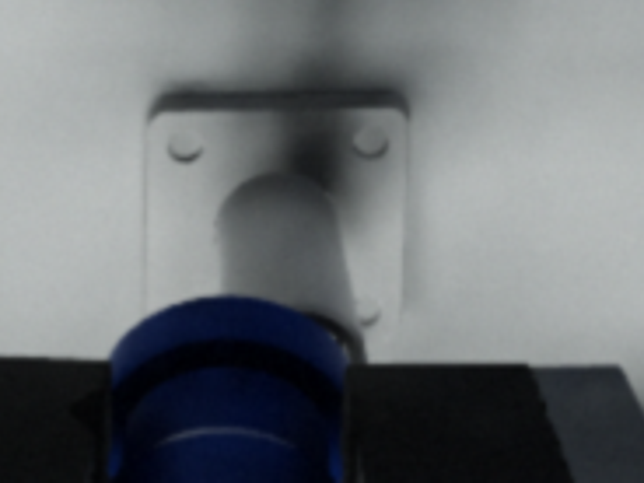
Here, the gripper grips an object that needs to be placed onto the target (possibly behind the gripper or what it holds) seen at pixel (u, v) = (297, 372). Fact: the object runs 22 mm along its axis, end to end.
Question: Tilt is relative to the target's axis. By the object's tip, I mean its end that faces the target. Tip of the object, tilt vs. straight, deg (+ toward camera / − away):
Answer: 10°

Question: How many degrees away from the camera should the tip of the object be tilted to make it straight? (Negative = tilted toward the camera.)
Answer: 10°

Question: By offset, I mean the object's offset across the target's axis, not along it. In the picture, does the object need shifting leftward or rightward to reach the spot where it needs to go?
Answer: It needs shifting rightward.

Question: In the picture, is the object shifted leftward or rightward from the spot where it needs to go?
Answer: It's shifted leftward.

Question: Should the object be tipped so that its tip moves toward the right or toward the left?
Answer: Its tip should move toward the left.

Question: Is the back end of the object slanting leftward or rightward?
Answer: It slants leftward.

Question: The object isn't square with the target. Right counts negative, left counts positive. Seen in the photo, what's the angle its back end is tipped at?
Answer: 5°
